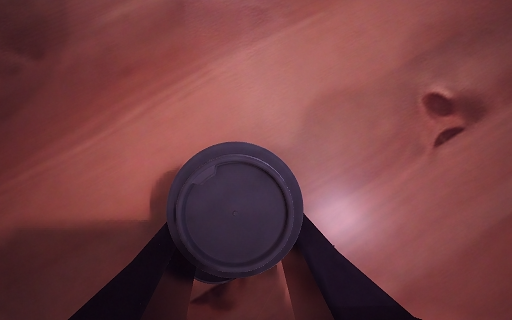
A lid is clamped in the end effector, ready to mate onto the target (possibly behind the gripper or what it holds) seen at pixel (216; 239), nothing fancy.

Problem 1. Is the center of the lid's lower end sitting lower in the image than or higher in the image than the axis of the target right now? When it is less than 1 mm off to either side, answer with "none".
higher
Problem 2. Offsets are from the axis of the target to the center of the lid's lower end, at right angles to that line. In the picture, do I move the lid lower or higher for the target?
Move it lower in the picture.
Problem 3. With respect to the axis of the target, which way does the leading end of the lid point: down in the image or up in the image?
up
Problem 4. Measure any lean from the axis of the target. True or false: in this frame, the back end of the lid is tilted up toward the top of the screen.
False
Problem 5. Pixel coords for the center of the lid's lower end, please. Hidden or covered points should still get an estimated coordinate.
[235, 208]
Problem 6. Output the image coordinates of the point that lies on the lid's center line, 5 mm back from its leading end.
[235, 212]
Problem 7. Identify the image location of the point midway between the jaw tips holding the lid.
[237, 203]
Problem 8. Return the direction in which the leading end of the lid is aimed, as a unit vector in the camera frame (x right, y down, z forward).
[-0.05, -0.04, 1.00]
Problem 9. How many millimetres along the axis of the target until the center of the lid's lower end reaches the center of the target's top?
Hard to tell from nearly end-on: probably 26 to 39 mm. A look from the side would help.
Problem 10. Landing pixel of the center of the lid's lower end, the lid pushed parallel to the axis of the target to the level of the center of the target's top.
[237, 208]
